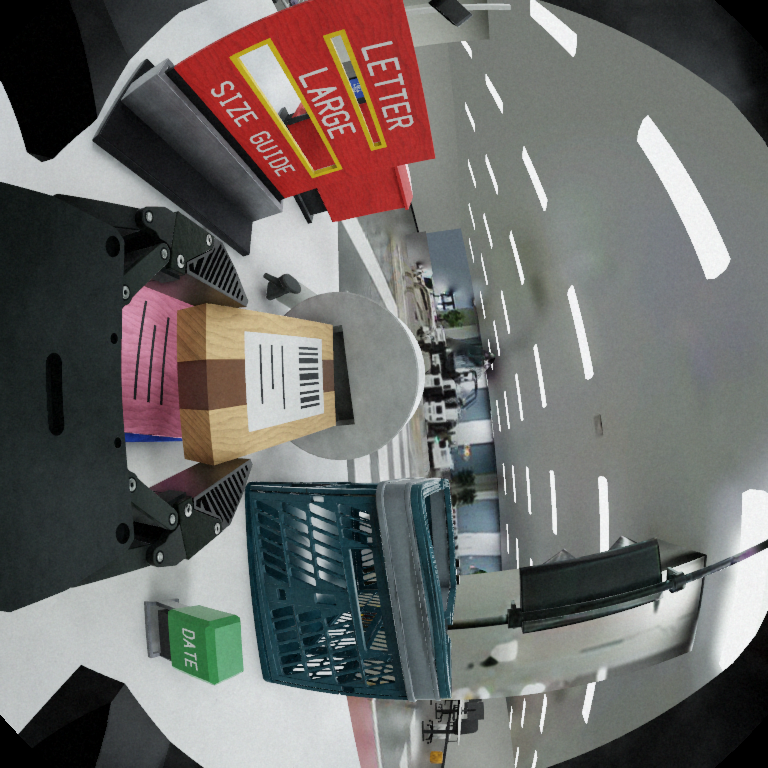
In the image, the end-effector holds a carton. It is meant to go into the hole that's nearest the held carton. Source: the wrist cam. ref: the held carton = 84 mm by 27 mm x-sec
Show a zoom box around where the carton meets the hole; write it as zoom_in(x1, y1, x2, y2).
zoom_in(140, 210, 420, 490)
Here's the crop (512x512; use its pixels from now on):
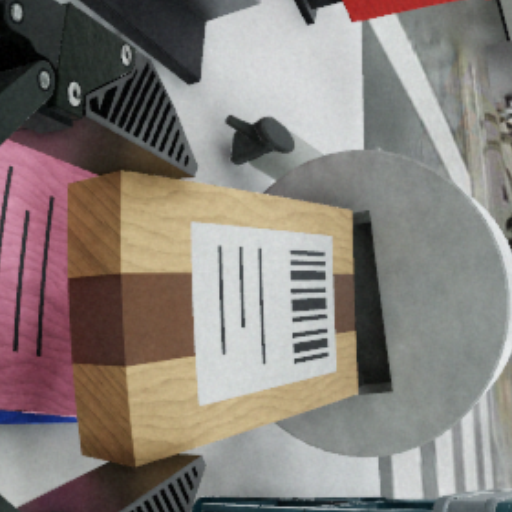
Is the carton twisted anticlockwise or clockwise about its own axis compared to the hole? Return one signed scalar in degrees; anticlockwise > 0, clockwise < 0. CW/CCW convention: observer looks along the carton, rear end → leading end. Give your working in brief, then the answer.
Across its leading end, its midline runs from (327, 212) to (333, 392)
Matched to the hole, that would run from (319, 213) to (341, 392)
So it's rolled about 6° clockwise
So: -6
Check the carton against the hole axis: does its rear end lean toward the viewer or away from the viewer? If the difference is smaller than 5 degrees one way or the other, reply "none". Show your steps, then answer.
If it were straight, the carton would be seen about 22° from end-on
It's seen about 31° from end-on
Its rear end leans 31 - 22 = 9° away from the viewer, so its leading end points toward the viewer
So: away
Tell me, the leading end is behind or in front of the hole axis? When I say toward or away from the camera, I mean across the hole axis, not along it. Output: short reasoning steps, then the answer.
Leading end at (329, 302), hole at (352, 304)
Gap along the axis ≈ 4.7 mm
Pushed straight in, it lands at (333, 302)
Its miss has a component of 19.2 px away from the viewer
Scale that way ≈ 1.99 px/mm
Offset = 19.2 / 1.99 = 9.6 mm
So: behind
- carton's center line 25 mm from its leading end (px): (299, 305)
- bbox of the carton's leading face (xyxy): [302, 210, 358, 394]
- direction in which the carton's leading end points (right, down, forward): [0.36, -0.06, 0.93]
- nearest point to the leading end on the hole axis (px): (349, 304)
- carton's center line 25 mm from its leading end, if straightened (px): (307, 304)
